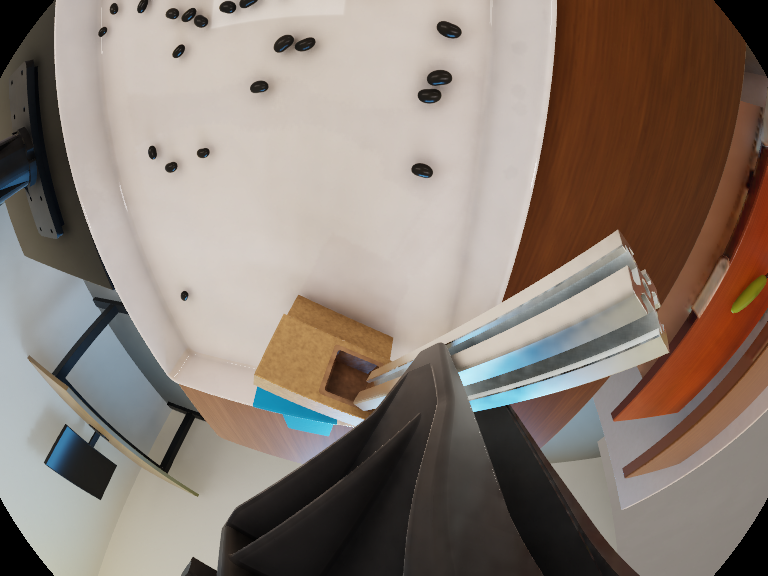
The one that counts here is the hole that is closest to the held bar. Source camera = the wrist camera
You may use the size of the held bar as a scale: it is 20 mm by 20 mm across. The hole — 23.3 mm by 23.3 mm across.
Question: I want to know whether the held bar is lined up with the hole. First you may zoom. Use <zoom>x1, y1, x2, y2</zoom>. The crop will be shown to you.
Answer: <zoom>300, 320, 460, 480</zoom>
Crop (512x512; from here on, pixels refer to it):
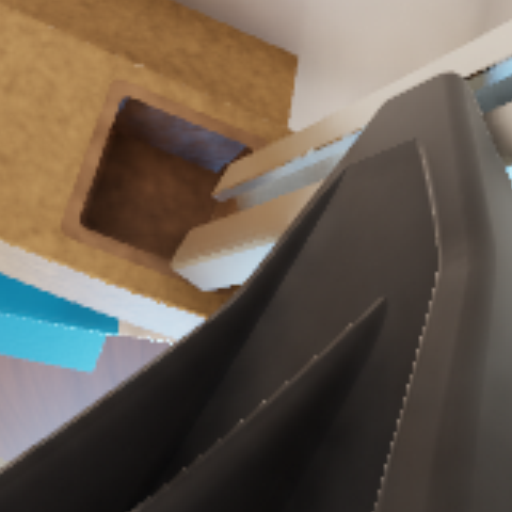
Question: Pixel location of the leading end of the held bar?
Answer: (253, 249)
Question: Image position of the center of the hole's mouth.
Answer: (170, 185)
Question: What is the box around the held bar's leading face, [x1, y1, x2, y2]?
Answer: [167, 159, 331, 338]
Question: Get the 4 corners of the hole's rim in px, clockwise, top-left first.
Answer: (123, 93), (255, 148), (220, 279), (77, 224)
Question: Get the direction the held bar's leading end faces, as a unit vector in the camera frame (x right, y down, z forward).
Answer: [-0.45, 0.43, 0.78]
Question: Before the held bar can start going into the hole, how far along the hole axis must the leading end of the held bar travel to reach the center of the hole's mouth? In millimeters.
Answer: 3.7 mm
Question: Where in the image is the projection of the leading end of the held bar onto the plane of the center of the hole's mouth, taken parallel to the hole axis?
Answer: (243, 254)
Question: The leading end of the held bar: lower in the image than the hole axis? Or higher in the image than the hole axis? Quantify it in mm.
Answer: Lower, 9.6 mm
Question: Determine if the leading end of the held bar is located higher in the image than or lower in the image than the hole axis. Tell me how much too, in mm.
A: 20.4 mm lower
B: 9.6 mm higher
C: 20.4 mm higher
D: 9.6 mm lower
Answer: D
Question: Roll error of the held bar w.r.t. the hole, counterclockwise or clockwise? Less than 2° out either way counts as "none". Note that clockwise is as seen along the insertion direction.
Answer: Clockwise
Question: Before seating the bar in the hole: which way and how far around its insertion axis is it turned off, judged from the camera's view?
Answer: clockwise 13°
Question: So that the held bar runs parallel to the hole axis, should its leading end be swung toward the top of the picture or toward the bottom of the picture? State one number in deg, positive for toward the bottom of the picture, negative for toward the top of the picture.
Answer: 7
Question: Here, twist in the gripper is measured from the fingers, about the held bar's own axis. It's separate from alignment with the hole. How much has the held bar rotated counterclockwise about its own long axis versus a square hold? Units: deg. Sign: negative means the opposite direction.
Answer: -1
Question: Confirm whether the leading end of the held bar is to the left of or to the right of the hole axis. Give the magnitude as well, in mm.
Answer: Right, 12.3 mm
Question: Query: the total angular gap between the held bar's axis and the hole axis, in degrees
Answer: 7°
